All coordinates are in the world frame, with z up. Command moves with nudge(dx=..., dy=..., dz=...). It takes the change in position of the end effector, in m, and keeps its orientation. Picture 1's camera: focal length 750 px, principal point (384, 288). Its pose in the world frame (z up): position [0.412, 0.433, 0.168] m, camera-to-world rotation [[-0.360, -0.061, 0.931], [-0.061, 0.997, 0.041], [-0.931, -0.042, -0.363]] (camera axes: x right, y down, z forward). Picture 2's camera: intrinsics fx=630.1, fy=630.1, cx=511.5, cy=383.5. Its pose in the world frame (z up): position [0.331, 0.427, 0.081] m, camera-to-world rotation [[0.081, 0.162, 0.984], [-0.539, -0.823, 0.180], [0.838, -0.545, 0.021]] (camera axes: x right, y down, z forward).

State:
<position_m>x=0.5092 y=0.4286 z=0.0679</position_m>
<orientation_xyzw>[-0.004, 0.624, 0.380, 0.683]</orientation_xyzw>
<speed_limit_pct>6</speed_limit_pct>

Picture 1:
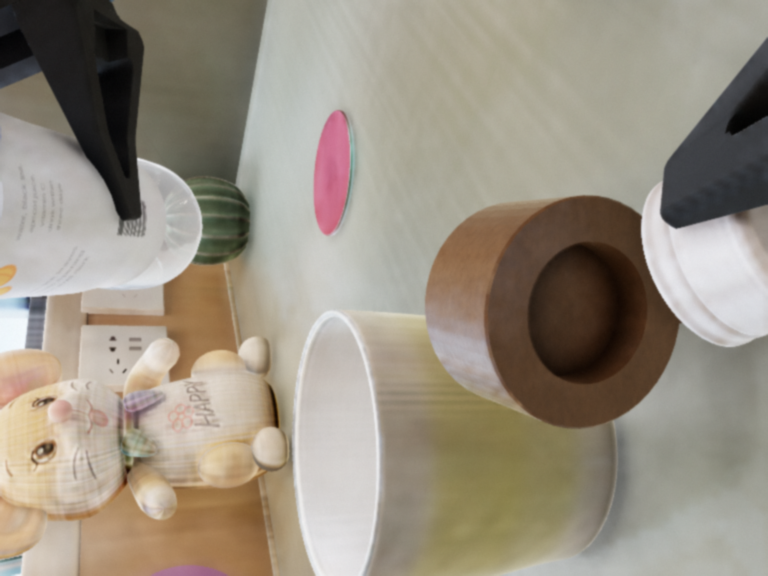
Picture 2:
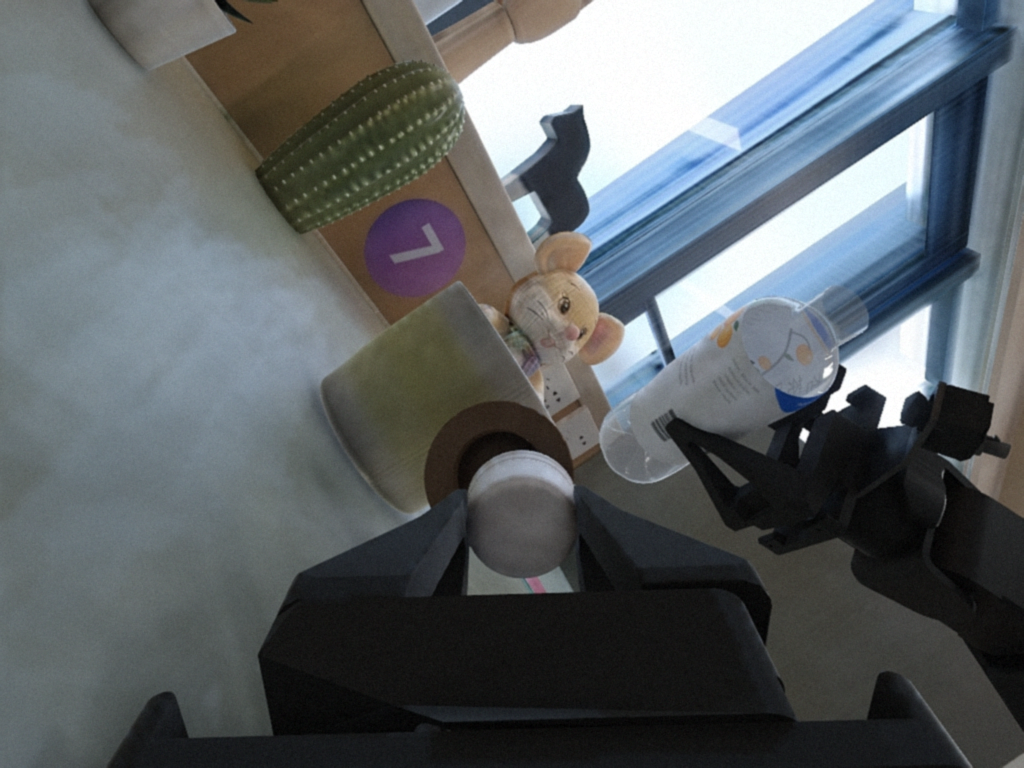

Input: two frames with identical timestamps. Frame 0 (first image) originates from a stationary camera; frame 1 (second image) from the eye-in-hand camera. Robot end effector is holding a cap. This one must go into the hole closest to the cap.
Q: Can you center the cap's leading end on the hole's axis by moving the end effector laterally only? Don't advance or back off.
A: nudge(dx=0.0000, dy=0.0126, dz=-0.0045)
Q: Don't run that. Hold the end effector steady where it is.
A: nudge(dx=0.0000, dy=0.0000, dz=0.0000)
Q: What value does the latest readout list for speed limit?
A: 6%
